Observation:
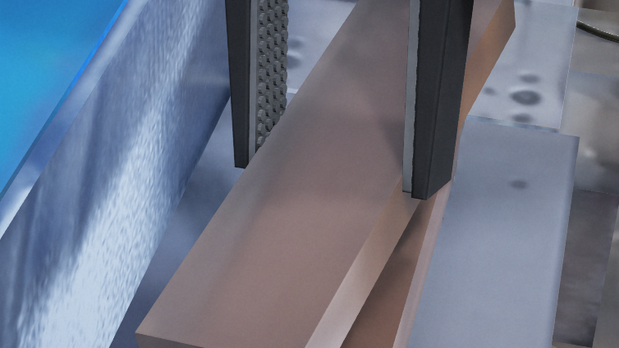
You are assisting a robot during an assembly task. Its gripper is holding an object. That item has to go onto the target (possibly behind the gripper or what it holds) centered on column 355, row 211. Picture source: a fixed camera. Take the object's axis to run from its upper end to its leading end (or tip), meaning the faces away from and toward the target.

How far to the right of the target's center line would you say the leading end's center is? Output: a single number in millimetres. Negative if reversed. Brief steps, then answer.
Leading end at [350, 185], target at [355, 211]
Gap along the axis ≈ 17.6 mm
Pushed straight on, it lands at [346, 233]
Its miss has a component of 7.2 px to the left
Scale that way ≈ 3.31 px/mm
Offset = 7.2 / 3.31 = 2.2 mm
So: -2.2
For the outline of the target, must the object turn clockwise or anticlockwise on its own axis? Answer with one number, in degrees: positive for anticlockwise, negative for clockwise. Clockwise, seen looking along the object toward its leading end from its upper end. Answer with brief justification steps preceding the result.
Across its leading end, its midline runs from [281, 173] to [422, 197]
Matched to the target, that would run from [276, 182] to [426, 187]
So it's rolled about 11° clockwise
So: 11
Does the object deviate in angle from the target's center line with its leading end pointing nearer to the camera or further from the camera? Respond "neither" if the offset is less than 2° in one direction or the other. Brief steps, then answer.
If it were straight, the object would be seen about 56° from end-on
It's seen about 51° from end-on
Its upper end leans 56 - 51 = 5° nearer to the camera, so its leading end points further from the camera
So: further
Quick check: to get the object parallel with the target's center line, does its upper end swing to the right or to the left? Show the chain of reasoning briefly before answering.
Leading end at [350, 185]
10 mm back along its center line: [346, 158]
If it were straight, that would be at [352, 156]
The difference has a component of 6.1 px to the left
At about 3.45 px/mm, that's 6.1 / 3.45 = 1.8 mm
Its upper end leans asin(1.8 / 10) = 10° that way, so its leading end points to the right
So: right
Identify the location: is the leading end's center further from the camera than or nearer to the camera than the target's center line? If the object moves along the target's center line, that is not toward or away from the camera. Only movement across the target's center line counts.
nearer
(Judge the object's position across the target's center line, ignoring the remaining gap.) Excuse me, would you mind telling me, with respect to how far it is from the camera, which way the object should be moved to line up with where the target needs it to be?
Farther from the camera
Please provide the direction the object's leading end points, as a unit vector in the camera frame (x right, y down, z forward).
[0.13, 0.77, 0.62]
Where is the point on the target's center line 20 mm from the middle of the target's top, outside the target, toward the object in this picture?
[360, 156]
